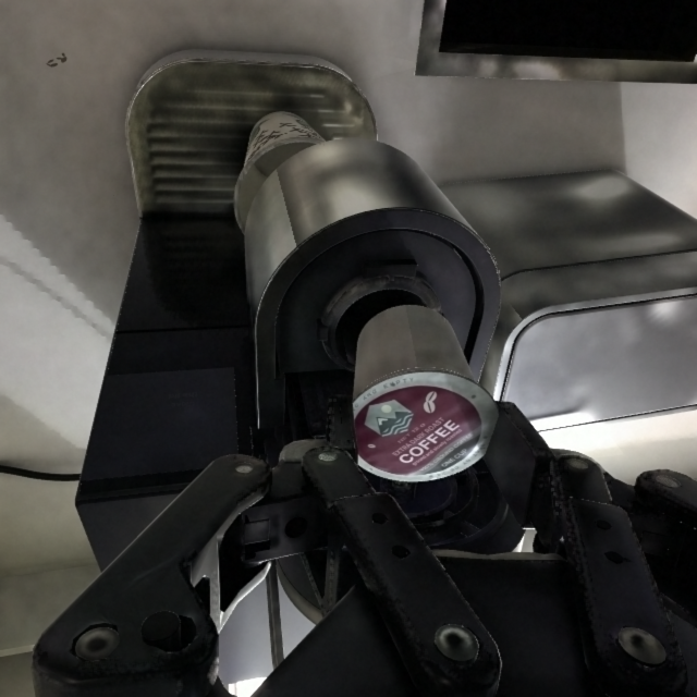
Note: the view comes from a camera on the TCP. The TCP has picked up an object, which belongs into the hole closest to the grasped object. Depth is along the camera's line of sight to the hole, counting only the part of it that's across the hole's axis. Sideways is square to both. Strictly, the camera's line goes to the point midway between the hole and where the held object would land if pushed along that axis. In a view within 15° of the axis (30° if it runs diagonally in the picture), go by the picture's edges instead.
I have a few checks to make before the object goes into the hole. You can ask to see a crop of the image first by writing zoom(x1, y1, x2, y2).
zoom(260, 160, 630, 530)
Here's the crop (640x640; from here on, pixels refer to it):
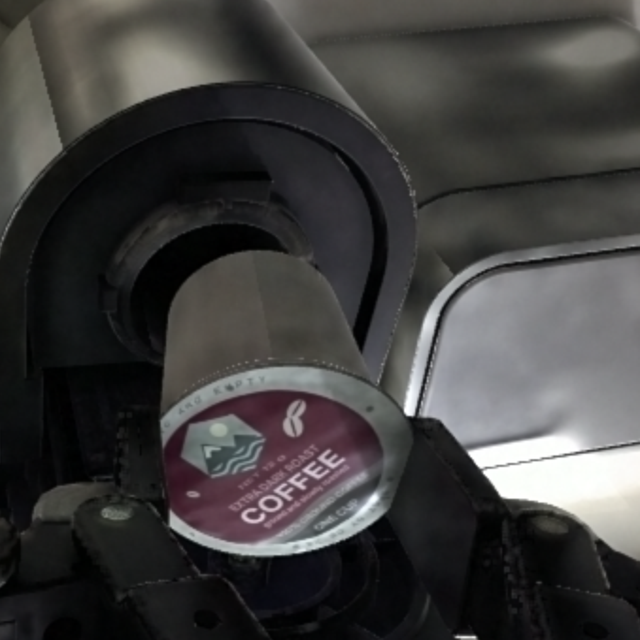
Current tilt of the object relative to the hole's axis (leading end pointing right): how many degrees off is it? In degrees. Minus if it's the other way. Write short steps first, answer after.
Leading end at [252, 319]
30 mm back along its center line: [267, 413]
If it were straight, that would be at [295, 413]
The difference has a component of 25.7 px left
At about 5.17 px/mm, that's 25.7 / 5.17 = 5.0 mm
Its tail end leans asin(5.0 / 30) = 10° that way, so its leading end points right
Answer: 10
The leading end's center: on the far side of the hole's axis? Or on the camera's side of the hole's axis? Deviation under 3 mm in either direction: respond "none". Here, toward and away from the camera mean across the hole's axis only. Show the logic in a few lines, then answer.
Leading end at [252, 319], hole at [214, 296]
Gap along the axis ≈ 38.4 mm
Pushed straight in, it lands at [209, 226]
Its miss has a component of 66.4 px towards the camera
Scale that way ≈ 3.04 px/mm
Offset = 66.4 / 3.04 = 21.8 mm
Answer: Camera's side
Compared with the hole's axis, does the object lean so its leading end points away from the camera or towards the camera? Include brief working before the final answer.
Leading end at [252, 319]
30 mm back along its center line: [267, 413]
If it were straight, that would be at [295, 413]
The difference has a component of 8.5 px towards the camera
At about 3.46 px/mm, that's 8.5 / 3.46 = 2.5 mm
Its tail end leans asin(2.5 / 30) = 5° that way, so its leading end points away from the camera
Answer: Away
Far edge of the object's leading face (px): [276, 378]
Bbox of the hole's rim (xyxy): [131, 223, 297, 361]
